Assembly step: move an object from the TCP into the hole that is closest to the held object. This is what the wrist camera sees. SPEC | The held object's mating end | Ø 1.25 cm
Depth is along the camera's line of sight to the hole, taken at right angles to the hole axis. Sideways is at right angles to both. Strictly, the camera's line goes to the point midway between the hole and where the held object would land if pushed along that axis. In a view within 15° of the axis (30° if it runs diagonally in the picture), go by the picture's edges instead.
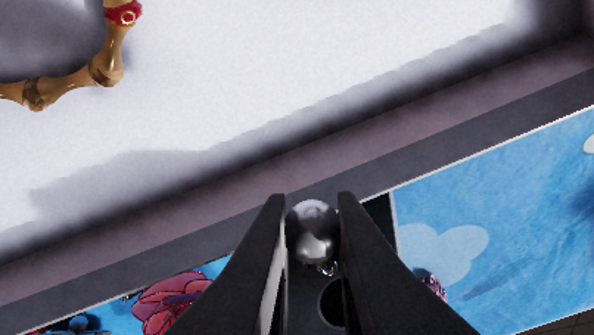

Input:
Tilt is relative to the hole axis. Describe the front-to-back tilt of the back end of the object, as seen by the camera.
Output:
Leaning away from the camera
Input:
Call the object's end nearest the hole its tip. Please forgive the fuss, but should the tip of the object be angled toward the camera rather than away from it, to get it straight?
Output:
No
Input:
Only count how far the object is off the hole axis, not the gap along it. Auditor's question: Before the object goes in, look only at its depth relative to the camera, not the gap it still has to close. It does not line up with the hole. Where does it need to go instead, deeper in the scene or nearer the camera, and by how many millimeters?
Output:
Deeper in the scene, 9.7 mm
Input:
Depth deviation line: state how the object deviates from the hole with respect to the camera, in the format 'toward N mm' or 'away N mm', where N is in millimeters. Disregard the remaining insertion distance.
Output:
toward 9.7 mm
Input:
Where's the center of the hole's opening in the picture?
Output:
[344, 301]
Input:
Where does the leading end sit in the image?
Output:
[330, 275]
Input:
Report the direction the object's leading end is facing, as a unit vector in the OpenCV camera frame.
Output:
[0.26, 0.82, 0.51]
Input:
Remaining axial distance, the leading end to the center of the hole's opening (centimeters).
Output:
2.88 cm
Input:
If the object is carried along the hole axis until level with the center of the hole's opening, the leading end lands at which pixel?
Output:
[355, 333]
